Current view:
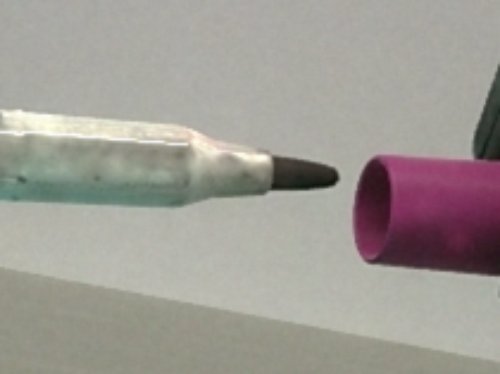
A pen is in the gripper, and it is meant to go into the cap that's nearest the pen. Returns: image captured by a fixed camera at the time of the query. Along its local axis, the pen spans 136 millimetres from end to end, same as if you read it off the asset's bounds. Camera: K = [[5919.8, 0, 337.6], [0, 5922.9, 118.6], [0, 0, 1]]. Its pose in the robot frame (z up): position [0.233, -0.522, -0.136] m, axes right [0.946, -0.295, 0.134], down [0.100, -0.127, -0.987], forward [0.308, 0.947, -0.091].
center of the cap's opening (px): (372, 209)
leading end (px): (338, 177)
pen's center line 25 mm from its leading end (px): (91, 161)
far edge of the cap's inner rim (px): (355, 207)
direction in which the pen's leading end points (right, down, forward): [0.95, 0.06, 0.31]
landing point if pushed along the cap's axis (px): (371, 180)
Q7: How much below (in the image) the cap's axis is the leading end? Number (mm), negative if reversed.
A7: -3
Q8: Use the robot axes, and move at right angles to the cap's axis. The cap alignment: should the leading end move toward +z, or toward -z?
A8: -z
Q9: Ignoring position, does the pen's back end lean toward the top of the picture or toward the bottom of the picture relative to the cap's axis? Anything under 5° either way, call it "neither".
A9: neither
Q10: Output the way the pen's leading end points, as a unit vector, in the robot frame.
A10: [1.00, 0.01, 0.04]
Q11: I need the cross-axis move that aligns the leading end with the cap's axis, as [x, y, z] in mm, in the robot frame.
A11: [0.1, -1.1, -2.7]
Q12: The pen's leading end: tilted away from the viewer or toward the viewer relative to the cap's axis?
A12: toward
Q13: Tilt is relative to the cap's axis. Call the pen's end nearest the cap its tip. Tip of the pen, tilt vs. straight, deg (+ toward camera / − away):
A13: 3°
